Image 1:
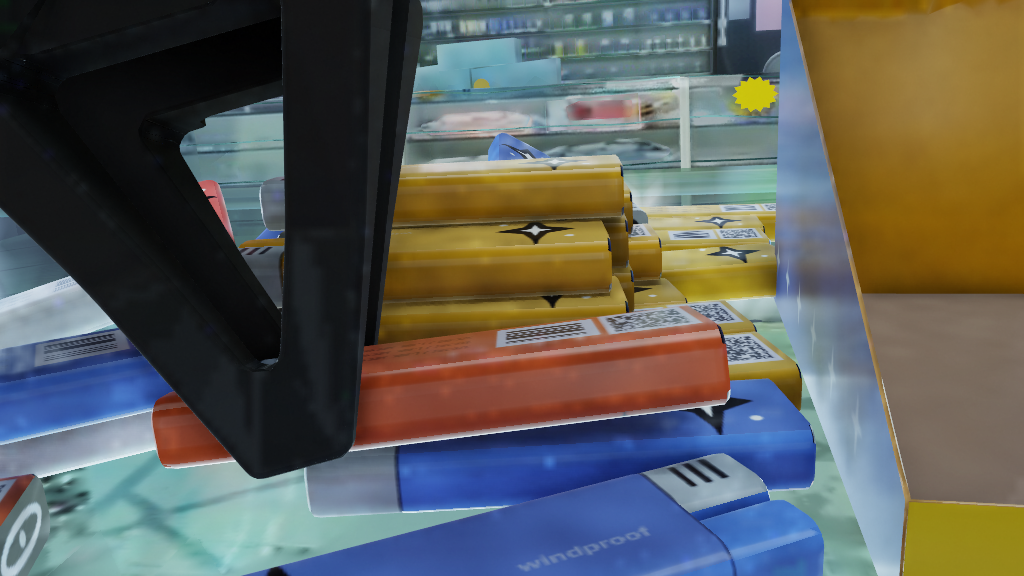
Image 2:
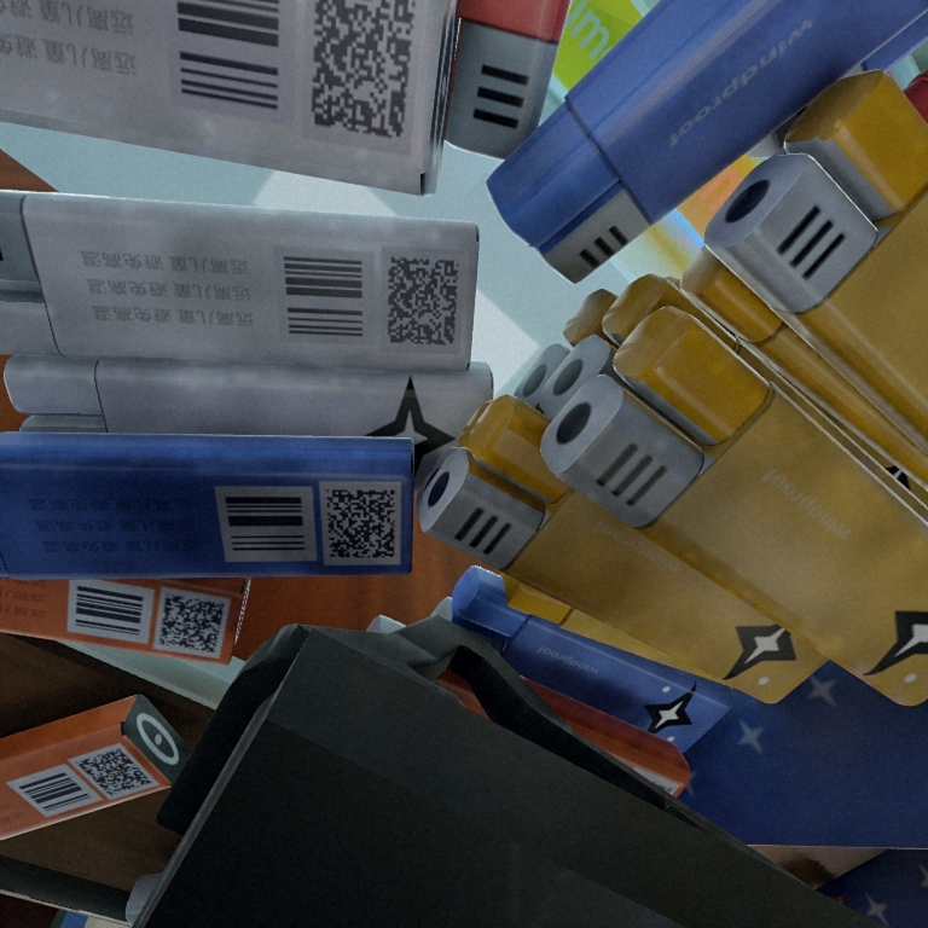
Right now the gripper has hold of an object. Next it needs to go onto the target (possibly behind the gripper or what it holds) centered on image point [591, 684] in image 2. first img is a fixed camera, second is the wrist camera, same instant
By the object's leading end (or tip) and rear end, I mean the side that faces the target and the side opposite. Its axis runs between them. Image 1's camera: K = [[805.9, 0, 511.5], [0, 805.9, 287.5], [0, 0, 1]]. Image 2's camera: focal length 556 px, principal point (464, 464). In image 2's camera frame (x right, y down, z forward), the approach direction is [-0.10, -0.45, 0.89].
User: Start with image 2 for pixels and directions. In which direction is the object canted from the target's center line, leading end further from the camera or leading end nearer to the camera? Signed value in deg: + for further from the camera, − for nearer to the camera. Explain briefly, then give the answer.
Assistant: If it were straight, the object would be seen about 52° from end-on
It's seen about 43° from end-on
Its rear end leans 52 - 43 = 9° nearer to the camera, so its leading end points further from the camera
So: 9

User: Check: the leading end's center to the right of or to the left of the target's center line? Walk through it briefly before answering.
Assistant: Leading end at (509, 717), target at (591, 684)
Gap along the axis ≈ 5.3 mm
Pushed straight on, it lands at (505, 698)
Its miss has a component of 86.7 px to the left
Scale that way ≈ 4.09 px/mm
Offset = 86.7 / 4.09 = 21.2 mm
So: Left

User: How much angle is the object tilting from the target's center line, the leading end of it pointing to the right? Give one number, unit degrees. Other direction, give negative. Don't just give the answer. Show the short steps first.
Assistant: Leading end at (509, 717)
10 mm back along its center line: (518, 750)
If it were straight, that would be at (517, 755)
The difference has a component of 2.8 px to the right
At about 4.56 px/mm, that's 2.8 / 4.56 = 0.6 mm
Its rear end leans asin(0.6 / 10) = 3° that way, so its leading end points to the left
So: -3
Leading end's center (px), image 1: (449, 421)
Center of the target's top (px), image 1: (554, 412)
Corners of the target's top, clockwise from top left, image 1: (329, 399), (770, 374), (818, 427), (299, 457)
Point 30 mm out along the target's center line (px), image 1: (546, 242)
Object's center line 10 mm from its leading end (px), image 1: (440, 358)
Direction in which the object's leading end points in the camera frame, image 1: [0.13, 0.99, 0.11]
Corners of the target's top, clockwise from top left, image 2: (476, 589), (740, 704), (681, 758), (421, 662)
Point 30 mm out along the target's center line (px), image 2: (638, 805)
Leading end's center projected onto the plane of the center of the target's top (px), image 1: (452, 452)

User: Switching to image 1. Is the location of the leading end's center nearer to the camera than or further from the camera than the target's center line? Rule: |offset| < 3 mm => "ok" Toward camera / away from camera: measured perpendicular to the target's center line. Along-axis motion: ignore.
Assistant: Nearer

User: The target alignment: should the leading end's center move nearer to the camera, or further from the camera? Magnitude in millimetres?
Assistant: 12.9 mm further
